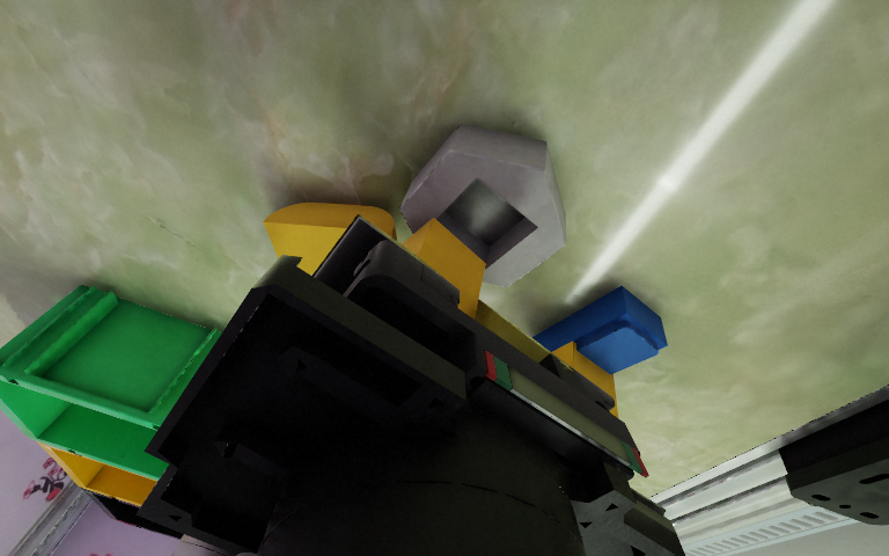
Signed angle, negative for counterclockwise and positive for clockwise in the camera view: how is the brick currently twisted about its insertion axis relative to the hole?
5°
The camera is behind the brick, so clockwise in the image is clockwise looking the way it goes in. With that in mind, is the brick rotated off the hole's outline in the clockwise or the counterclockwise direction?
It's rotated off in the clockwise direction.
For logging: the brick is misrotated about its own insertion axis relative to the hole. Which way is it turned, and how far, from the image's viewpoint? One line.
clockwise 5 degrees
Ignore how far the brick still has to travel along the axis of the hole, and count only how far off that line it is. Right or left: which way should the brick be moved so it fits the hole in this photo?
right
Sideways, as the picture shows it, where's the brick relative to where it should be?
Too far left
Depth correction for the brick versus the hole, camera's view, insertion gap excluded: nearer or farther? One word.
nearer
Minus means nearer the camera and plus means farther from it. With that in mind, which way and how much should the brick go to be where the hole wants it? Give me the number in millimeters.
-21 mm
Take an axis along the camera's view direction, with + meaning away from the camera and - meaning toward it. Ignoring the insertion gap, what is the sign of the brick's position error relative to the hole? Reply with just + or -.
+
